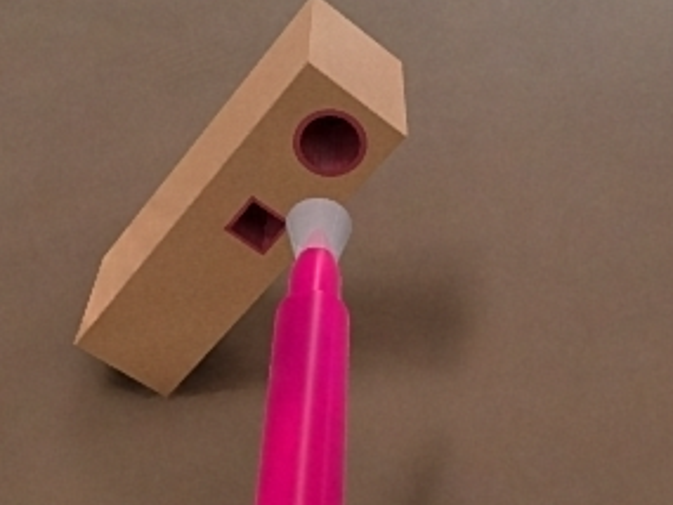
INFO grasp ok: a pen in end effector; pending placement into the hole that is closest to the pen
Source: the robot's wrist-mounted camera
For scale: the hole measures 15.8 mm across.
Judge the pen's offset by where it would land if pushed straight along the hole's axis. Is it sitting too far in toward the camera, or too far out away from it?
Too far in toward the camera

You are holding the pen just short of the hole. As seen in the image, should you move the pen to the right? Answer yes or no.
Yes

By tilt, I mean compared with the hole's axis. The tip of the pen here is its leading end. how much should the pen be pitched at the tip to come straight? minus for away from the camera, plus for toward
-3.9°
